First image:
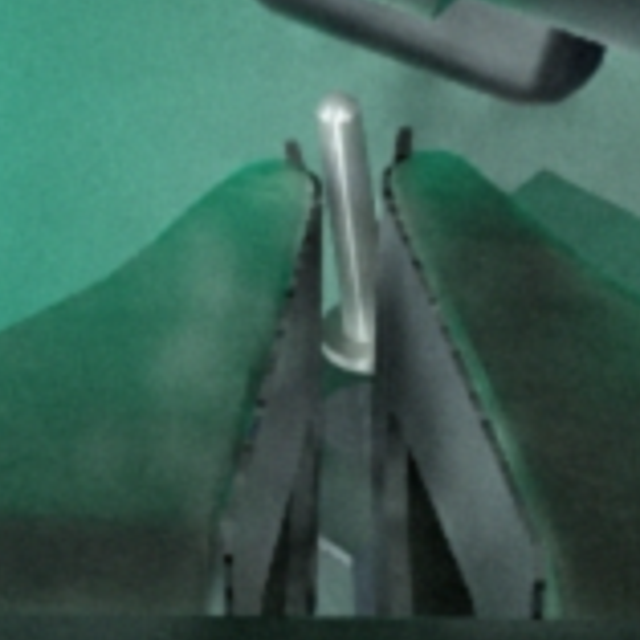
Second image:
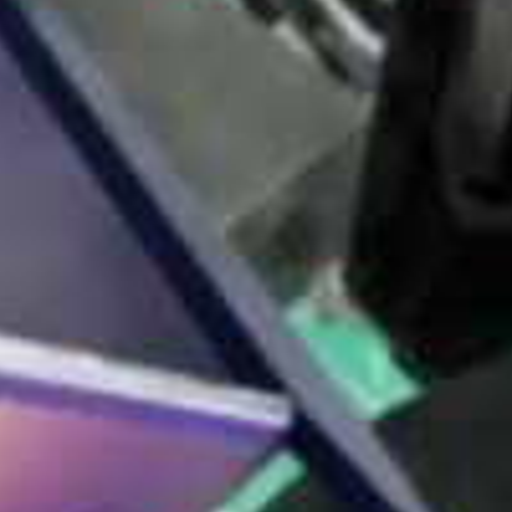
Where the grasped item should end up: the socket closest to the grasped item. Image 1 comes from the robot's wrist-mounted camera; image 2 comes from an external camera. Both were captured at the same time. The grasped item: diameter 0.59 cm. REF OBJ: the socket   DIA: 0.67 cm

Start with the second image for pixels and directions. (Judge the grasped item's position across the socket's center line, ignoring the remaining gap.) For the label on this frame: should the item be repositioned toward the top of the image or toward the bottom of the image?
Top
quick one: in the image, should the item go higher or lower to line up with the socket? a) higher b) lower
a
